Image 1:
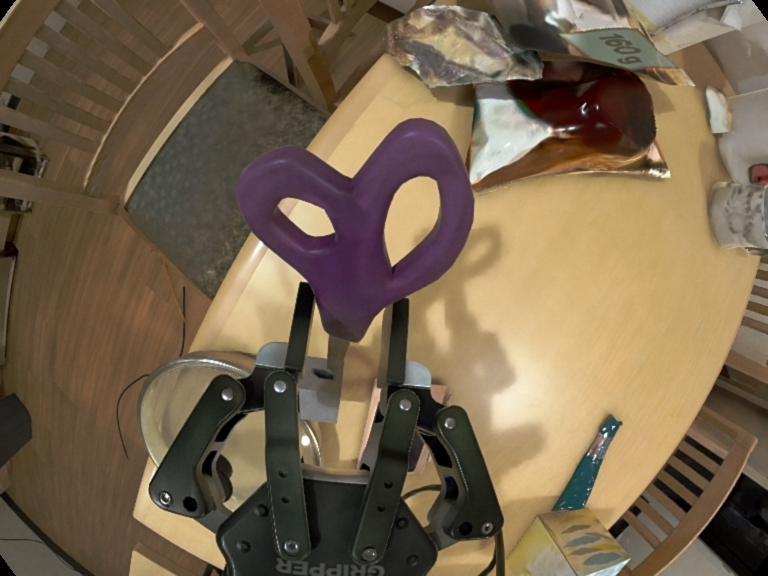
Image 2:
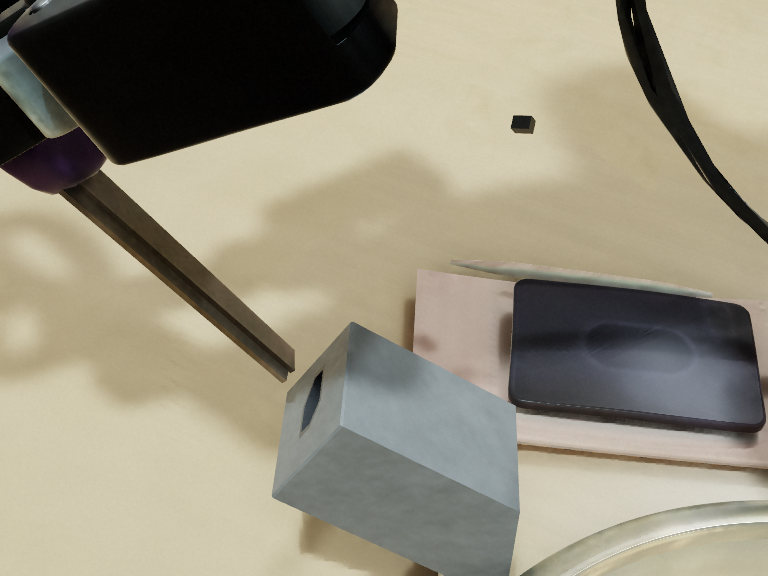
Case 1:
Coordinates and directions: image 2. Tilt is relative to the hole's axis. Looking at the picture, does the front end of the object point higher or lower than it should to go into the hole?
lower
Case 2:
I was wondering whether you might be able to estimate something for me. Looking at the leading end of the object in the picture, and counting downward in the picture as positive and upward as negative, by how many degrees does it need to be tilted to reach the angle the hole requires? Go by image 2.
-13.1°
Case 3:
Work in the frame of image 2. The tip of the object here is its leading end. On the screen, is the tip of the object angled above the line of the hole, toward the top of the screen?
No
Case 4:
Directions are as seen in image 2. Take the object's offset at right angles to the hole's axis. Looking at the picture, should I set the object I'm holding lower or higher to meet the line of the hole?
lower
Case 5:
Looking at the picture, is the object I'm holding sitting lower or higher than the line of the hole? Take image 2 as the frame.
higher
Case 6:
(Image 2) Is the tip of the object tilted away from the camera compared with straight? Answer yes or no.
yes
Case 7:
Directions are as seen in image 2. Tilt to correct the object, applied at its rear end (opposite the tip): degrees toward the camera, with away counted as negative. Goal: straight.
-10.8°
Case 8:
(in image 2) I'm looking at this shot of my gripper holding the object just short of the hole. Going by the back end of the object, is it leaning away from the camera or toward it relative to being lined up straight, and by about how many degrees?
Toward the camera, 10.8°
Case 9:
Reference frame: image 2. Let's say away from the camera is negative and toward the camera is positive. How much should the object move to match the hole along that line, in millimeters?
+5.0 mm
